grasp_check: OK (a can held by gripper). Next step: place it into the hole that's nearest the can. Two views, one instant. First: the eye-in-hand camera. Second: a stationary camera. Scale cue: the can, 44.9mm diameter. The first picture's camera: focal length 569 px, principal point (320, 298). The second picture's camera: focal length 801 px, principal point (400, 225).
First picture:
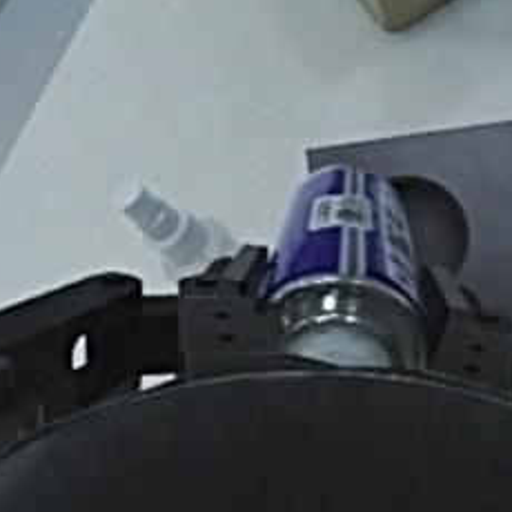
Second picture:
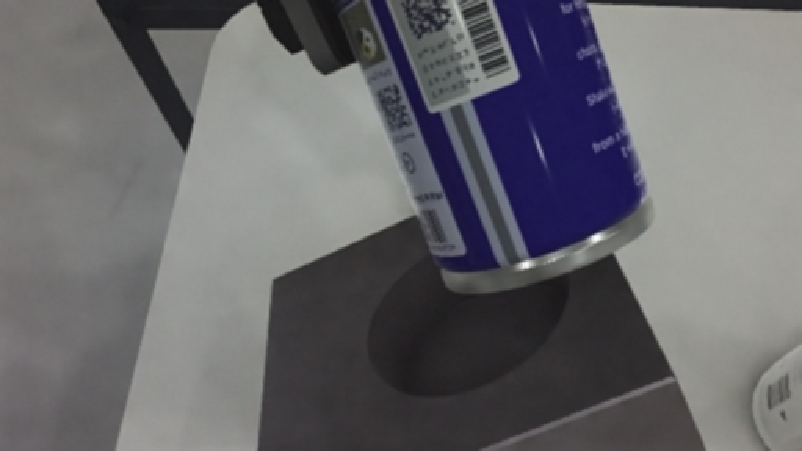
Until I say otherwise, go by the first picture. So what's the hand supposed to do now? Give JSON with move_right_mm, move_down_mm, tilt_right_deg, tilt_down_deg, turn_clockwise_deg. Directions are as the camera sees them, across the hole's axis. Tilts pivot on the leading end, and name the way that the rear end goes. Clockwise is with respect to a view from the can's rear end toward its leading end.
{"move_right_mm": 24.2, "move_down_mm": 5.6, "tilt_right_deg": 1, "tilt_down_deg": -25, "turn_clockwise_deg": 0}
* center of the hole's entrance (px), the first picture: (406, 238)
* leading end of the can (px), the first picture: (344, 222)
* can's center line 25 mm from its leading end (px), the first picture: (343, 250)
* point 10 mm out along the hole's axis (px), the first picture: (408, 237)
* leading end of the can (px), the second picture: (548, 248)
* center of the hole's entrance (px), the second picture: (463, 307)
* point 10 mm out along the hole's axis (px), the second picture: (445, 276)
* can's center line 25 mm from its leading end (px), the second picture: (506, 133)
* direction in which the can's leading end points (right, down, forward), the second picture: [0.36, 0.92, 0.15]
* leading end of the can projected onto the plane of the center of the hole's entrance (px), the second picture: (569, 291)
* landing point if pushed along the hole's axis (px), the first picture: (344, 224)
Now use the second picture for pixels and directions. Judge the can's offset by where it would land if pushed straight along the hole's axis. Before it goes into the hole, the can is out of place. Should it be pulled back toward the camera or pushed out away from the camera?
Pushed out
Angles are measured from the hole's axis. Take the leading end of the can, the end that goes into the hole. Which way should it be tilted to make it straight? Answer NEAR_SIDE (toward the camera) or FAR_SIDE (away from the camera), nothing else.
FAR_SIDE
